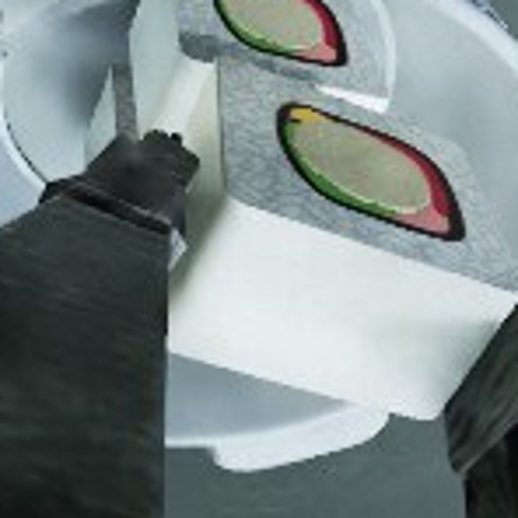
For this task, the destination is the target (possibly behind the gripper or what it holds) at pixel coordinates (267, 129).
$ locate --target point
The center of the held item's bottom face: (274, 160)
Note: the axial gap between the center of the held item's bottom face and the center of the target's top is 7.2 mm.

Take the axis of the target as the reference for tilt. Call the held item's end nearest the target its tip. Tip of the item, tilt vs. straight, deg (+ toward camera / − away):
-15°
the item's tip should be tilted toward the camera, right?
yes
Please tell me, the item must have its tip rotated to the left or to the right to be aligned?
To the left.
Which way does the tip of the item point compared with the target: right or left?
Right
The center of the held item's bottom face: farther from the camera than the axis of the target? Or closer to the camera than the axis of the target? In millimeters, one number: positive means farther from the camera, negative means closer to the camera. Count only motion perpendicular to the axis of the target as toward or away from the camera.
0.1
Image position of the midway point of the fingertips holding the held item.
(319, 215)
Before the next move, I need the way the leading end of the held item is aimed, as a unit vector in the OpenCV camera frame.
[-0.09, -0.48, 0.87]
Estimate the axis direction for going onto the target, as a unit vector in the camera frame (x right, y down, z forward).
[-0.18, -0.67, 0.72]
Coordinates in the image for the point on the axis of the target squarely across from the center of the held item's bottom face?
(275, 159)
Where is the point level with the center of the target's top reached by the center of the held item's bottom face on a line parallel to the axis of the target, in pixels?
(266, 130)
